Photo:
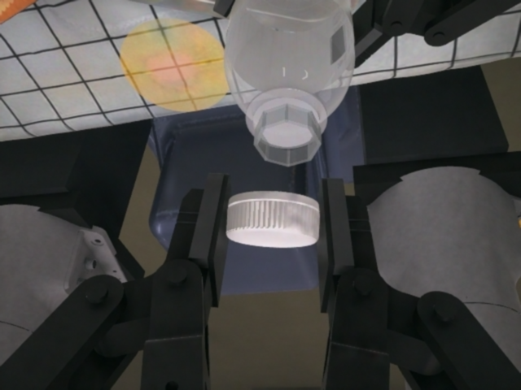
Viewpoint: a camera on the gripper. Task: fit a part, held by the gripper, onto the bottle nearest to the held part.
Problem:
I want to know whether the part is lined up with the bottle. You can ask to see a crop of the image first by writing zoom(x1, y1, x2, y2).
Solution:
zoom(190, 100, 370, 280)
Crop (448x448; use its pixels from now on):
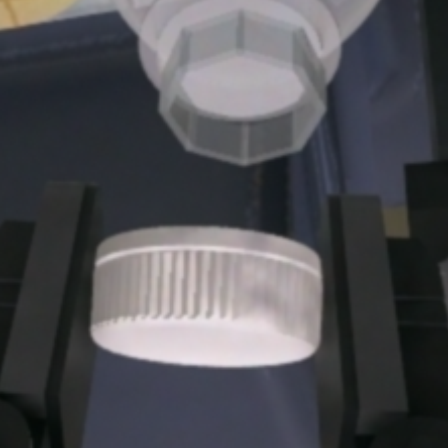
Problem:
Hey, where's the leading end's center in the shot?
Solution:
(208, 256)
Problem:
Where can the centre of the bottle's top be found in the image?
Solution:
(242, 109)
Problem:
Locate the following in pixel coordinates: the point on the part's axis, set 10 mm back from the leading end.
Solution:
(204, 332)
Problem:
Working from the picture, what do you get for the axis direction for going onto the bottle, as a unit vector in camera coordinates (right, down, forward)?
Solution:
[0.07, -0.79, 0.62]
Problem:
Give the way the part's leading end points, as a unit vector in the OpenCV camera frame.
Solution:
[0.06, -0.96, 0.27]
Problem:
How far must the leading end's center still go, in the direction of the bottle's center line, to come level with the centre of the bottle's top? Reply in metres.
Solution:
0.0287 m
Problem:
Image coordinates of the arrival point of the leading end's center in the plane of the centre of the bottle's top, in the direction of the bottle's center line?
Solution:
(217, 99)
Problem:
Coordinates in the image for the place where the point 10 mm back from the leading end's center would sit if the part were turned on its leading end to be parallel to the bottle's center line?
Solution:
(204, 320)
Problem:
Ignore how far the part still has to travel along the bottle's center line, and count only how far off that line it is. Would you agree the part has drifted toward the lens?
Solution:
Yes
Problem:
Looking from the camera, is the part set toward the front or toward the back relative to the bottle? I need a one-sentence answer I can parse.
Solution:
It is set toward the front.
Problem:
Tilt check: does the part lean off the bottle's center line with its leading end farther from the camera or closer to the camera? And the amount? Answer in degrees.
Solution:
22° closer
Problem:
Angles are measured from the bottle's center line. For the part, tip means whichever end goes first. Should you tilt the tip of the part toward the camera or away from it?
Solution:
away
